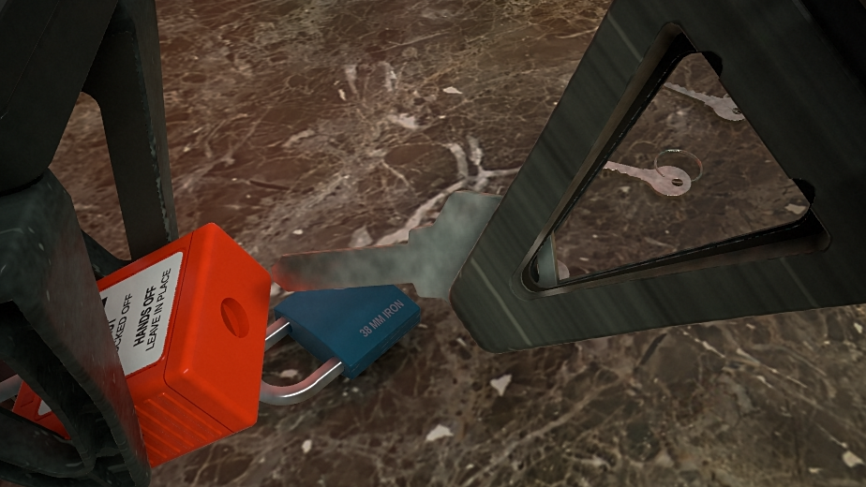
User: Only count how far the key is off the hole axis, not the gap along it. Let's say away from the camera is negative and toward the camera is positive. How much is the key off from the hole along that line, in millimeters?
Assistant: -3.6 mm
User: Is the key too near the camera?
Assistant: No
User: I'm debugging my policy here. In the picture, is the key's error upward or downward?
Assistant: Upward
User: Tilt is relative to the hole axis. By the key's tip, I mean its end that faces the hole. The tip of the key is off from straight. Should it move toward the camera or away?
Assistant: toward
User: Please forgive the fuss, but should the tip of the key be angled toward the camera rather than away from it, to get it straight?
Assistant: Yes
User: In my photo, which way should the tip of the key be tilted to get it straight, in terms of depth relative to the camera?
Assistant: Toward the camera
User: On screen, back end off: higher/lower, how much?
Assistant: Lower, 18°
